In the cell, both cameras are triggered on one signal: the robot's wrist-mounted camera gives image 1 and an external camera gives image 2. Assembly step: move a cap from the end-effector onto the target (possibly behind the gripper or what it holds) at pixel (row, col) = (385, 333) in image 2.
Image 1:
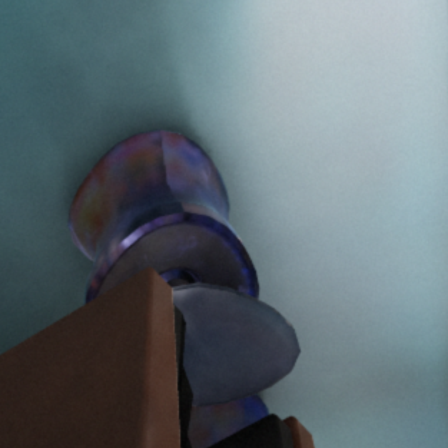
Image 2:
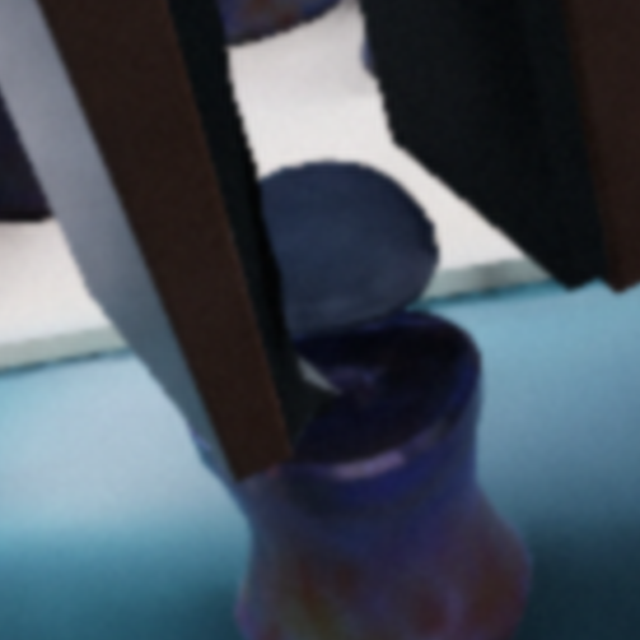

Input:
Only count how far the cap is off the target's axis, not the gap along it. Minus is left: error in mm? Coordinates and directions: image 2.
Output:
1 mm

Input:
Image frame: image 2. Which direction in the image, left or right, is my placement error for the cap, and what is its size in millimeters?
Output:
Right, 1 mm

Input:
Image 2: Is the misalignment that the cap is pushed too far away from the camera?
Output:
Yes

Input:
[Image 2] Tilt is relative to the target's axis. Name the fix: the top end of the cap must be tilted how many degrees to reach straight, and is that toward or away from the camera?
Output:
12 degrees away from the camera
